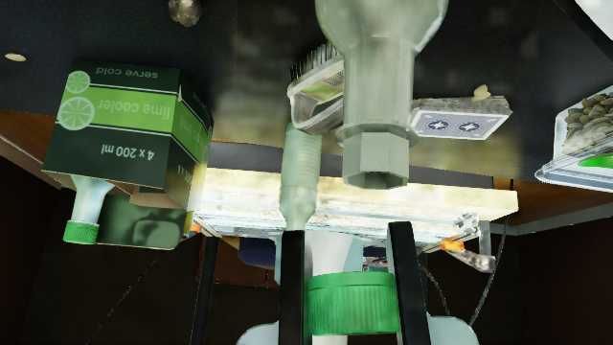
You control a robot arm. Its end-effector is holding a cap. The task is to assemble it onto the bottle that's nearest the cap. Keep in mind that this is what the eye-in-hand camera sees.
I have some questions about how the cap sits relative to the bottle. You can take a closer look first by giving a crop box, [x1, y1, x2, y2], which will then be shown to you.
[240, 105, 480, 345]
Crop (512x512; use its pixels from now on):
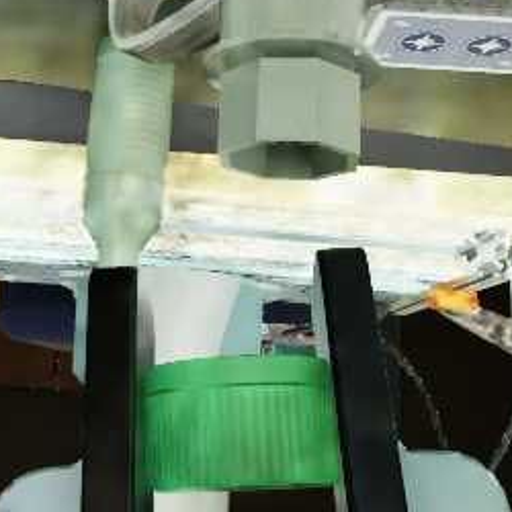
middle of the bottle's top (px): (287, 161)
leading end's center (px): (235, 367)
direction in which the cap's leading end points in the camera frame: [-0.04, -0.93, 0.37]
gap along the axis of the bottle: 29.2 mm
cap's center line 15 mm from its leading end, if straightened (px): (230, 482)
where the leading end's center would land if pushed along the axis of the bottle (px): (244, 167)
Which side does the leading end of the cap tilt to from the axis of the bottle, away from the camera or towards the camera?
away
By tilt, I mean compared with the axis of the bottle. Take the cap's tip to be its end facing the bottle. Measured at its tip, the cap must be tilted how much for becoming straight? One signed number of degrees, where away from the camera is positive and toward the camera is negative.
-4°
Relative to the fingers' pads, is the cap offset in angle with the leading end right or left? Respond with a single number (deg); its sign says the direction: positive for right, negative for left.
0
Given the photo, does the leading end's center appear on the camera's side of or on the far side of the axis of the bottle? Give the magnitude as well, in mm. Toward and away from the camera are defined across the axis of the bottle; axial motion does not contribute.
far side, 4.0 mm
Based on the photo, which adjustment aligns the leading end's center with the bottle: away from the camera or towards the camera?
towards
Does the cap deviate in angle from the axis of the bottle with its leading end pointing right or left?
left
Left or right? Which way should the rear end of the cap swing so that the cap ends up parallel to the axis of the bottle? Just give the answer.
left
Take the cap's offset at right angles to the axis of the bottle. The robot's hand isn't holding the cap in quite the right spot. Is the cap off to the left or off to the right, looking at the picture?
It's off to the left.
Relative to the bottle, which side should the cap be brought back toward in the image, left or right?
Right
